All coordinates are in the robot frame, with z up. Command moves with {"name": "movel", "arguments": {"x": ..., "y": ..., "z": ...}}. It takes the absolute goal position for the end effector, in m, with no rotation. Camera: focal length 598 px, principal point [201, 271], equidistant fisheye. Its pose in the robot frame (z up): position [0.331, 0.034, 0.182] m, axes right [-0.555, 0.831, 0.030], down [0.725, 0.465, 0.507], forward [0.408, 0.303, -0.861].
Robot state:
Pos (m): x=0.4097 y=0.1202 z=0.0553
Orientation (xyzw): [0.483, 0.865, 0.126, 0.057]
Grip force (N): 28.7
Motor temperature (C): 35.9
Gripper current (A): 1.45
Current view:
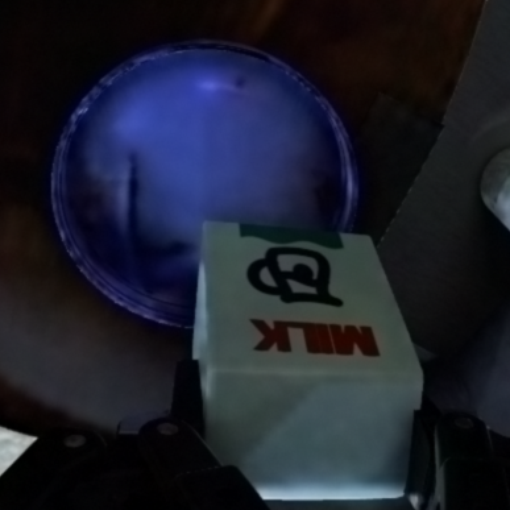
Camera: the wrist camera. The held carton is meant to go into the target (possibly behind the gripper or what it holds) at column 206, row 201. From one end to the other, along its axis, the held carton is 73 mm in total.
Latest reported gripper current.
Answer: 1.45 A
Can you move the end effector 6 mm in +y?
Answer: {"name": "movel", "arguments": {"x": 0.4097, "y": 0.1262, "z": 0.0553}}
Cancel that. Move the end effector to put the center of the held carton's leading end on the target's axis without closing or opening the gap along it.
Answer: {"name": "movel", "arguments": {"x": 0.3990, "y": 0.0863, "z": 0.0553}}
